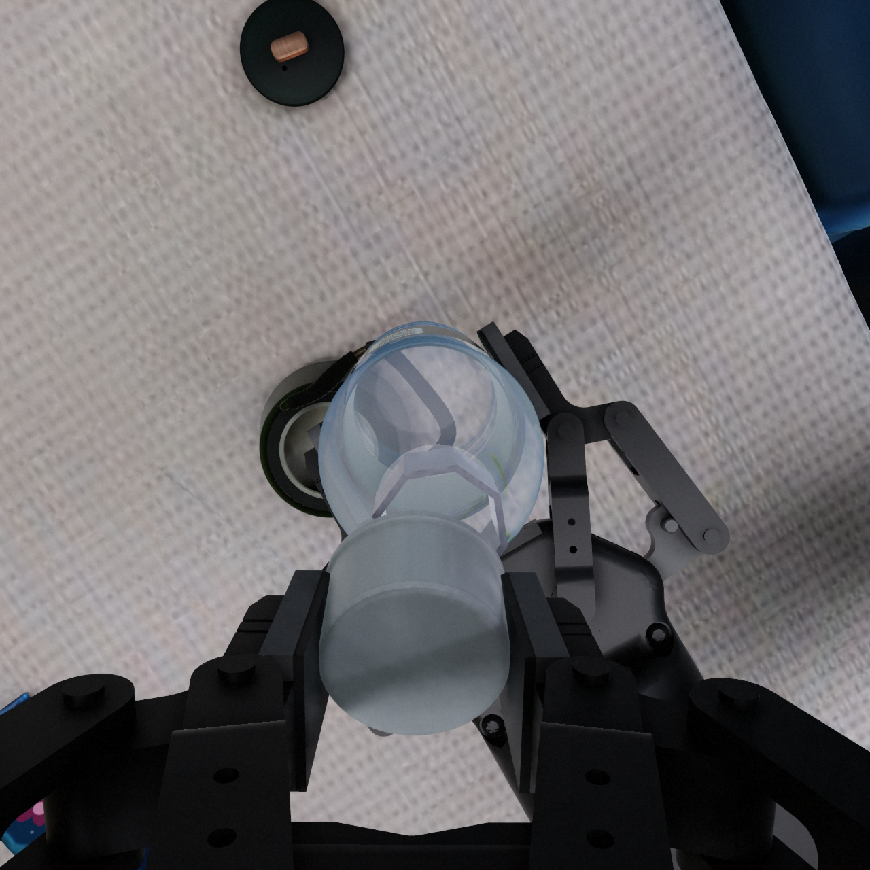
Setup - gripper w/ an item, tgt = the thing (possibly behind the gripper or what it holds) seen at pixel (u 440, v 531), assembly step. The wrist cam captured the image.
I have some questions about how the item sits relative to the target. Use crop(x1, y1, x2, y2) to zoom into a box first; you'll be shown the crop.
crop(260, 480, 590, 810)
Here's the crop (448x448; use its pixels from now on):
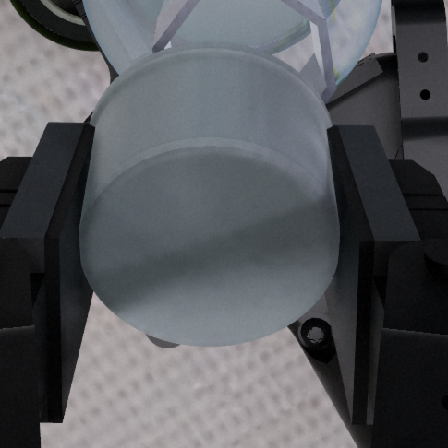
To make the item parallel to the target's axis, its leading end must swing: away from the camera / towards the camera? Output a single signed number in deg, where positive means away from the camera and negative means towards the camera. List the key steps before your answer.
If it were straight, the item would be seen about 22° from end-on
It's seen about 36° from end-on
Its back end leans 36 - 22 = 14° away from the camera, so its leading end points towards the camera
Answer: 14
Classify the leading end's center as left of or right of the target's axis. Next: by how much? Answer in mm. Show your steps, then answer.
Leading end at (210, 146), target at (244, 69)
Gap along the axis ≈ 7.5 mm
Pushed straight on, it lands at (210, 127)
Its miss has a component of 37.1 px left
Scale that way ≈ 6.93 px/mm
Offset = 37.1 / 6.93 = 5.4 mm
Answer: 5.4 mm left
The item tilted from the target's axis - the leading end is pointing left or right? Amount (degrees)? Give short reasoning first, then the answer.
Leading end at (210, 146)
20 mm back along its center line: (209, 244)
If it were straight, that would be at (211, 208)
The difference has a component of 3.8 px left
At about 8.24 px/mm, that's 3.8 / 8.24 = 0.5 mm
Its back end leans asin(0.5 / 20) = 1° that way, so its leading end points right
Answer: 1° right
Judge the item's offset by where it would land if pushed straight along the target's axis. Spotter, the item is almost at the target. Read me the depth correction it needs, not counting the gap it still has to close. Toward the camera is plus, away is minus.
+8.5 mm
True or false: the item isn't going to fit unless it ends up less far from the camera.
True
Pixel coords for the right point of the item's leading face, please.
(334, 141)
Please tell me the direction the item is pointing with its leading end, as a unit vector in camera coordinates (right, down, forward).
[-0.01, -0.43, 0.90]
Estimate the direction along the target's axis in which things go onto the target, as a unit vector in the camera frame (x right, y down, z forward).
[-0.03, -0.19, 0.98]
